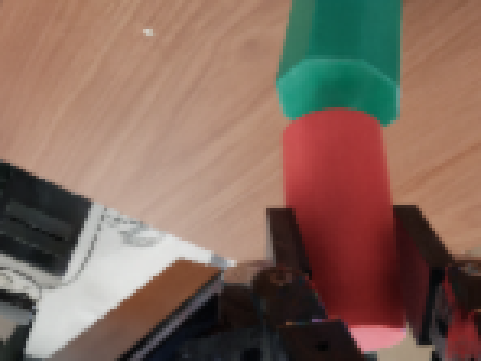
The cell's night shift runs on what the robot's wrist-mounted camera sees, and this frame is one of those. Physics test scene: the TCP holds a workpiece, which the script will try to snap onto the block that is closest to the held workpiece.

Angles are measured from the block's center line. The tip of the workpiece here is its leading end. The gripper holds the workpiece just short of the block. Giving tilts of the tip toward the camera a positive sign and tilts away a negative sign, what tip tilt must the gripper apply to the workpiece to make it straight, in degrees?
-6°

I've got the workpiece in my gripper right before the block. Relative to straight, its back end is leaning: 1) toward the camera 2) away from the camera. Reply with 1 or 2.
2

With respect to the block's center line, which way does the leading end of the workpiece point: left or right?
left
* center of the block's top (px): (338, 101)
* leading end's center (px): (332, 135)
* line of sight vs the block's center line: 50 degrees
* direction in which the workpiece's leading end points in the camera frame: [0.00, -0.88, 0.47]
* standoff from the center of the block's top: 14 mm
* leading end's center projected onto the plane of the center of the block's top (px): (336, 98)
